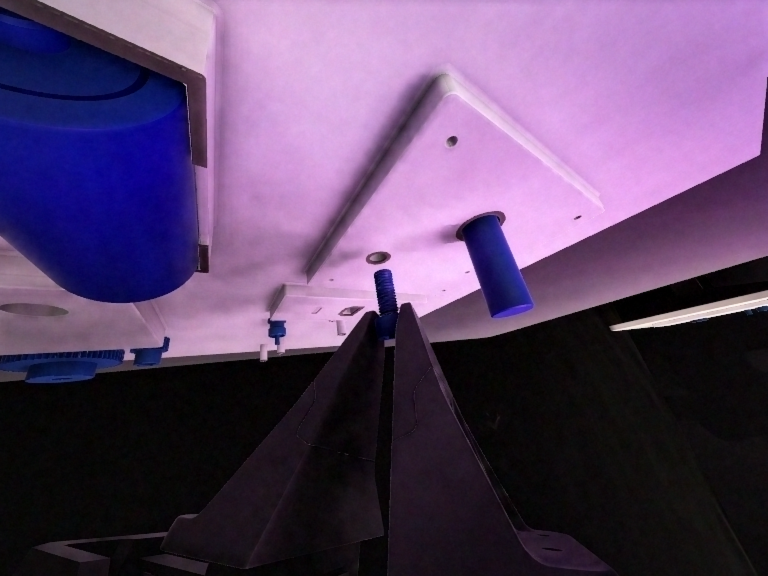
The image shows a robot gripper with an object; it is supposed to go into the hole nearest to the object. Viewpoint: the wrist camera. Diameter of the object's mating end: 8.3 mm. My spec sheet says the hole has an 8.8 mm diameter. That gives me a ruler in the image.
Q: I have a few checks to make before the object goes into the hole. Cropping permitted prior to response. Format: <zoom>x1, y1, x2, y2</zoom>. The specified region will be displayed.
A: <zoom>300, 200, 440, 340</zoom>
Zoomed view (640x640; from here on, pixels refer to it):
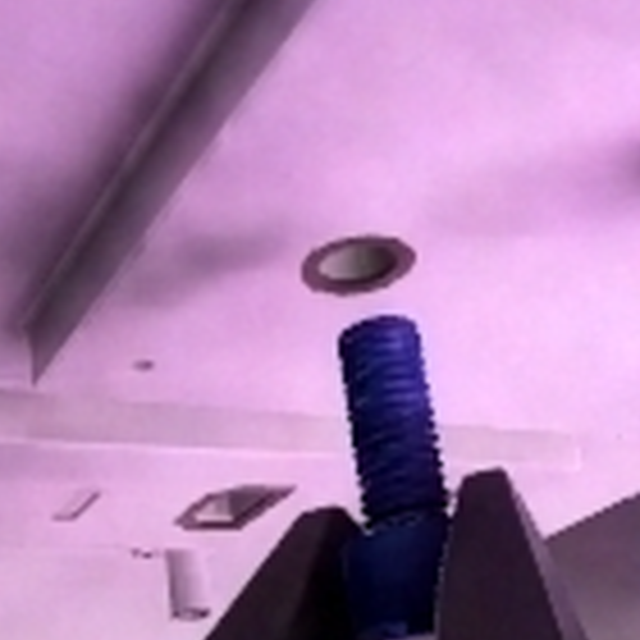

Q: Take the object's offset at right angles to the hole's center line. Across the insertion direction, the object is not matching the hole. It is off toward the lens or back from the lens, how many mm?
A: Toward the lens, 9.4 mm.

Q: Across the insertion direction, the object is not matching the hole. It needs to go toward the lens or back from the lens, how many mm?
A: Back from the lens, 9.4 mm.
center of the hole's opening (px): [358, 266]
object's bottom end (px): [377, 333]
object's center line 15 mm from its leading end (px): [403, 481]
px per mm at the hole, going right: 9.2
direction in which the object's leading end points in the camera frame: [-0.16, -0.93, 0.34]
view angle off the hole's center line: 61 degrees
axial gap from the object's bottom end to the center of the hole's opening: 12.7 mm
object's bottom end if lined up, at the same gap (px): [377, 372]
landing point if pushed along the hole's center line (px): [356, 220]
